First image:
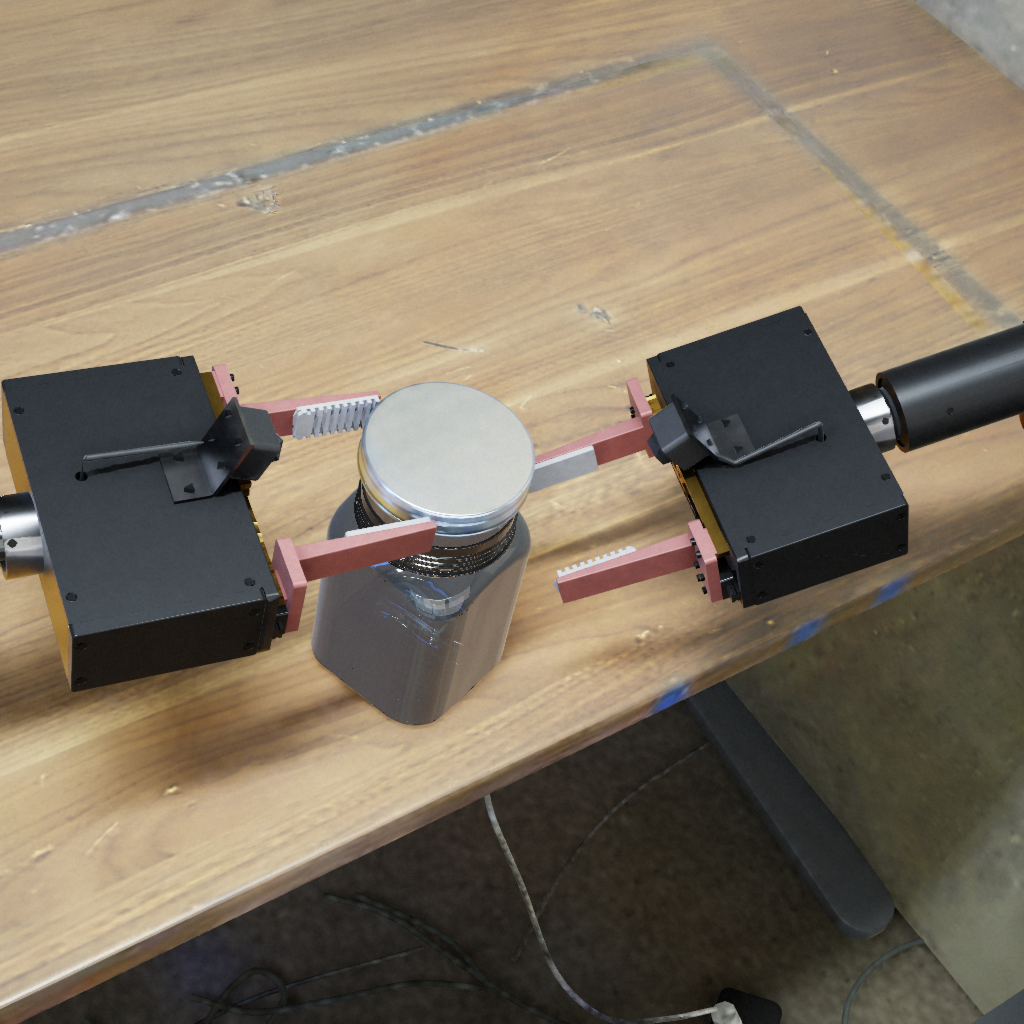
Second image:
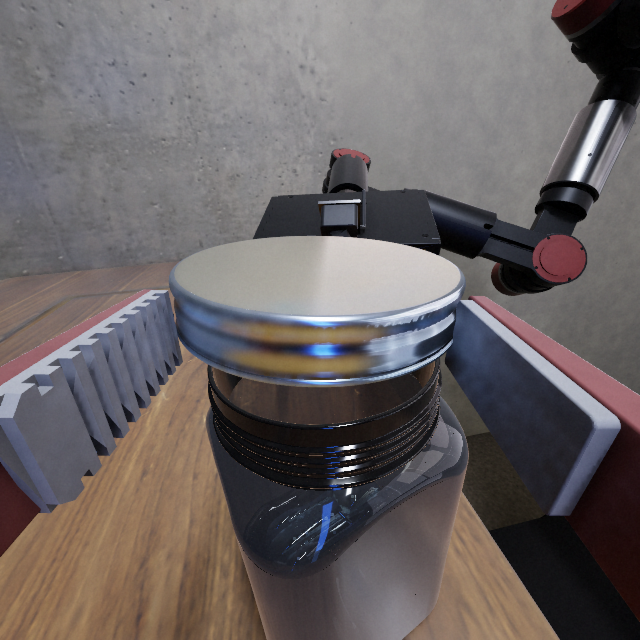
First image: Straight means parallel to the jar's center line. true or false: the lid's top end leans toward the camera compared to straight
true
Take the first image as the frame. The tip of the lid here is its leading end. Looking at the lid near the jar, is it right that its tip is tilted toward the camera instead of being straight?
No
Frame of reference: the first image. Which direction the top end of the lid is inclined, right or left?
It is inclined to the right.
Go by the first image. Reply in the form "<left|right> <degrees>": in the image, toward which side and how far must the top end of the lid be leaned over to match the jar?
left 1.9
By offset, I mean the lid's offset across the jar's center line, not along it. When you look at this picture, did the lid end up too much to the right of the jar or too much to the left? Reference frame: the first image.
left
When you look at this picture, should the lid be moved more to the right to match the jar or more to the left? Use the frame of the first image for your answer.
right
